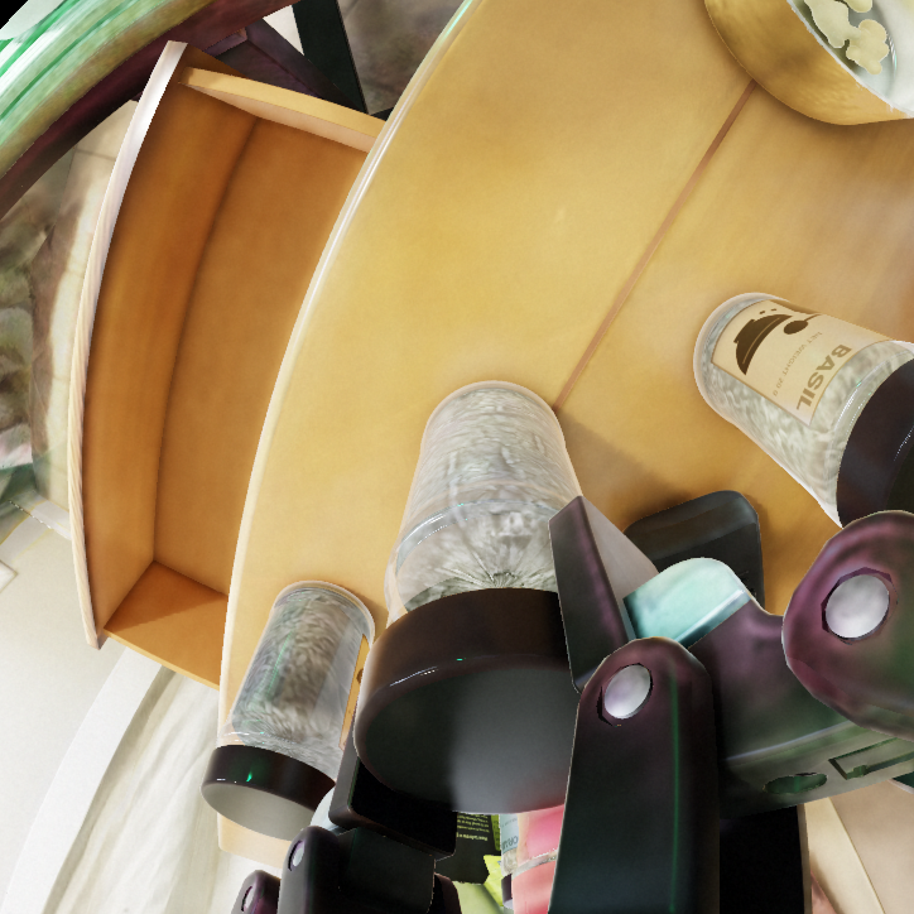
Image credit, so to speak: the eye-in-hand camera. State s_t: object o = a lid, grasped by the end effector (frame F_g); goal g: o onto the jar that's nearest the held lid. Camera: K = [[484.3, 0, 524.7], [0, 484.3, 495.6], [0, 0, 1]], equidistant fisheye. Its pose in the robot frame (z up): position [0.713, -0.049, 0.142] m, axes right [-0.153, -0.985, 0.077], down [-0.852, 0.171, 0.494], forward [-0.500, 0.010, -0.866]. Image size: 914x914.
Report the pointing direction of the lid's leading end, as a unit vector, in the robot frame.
[-0.01, 0.02, -1.00]
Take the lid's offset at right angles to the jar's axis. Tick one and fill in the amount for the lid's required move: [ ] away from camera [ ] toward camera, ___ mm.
Toward camera, 2.1 mm
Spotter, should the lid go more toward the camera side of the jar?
Yes
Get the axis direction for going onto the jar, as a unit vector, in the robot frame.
[0.00, 0.00, -1.00]
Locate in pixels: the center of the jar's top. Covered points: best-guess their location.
[499, 604]
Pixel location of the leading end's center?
[502, 690]
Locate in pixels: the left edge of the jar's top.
[384, 607]
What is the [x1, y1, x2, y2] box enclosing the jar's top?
[383, 505, 613, 676]
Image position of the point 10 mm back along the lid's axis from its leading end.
[506, 741]
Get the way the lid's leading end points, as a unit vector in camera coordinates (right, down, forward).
[-0.09, -0.48, 0.87]
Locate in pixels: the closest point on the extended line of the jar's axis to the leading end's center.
[504, 682]
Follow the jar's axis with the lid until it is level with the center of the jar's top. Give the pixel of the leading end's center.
[498, 612]
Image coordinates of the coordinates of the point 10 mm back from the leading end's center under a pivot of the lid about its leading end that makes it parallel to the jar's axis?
[505, 742]
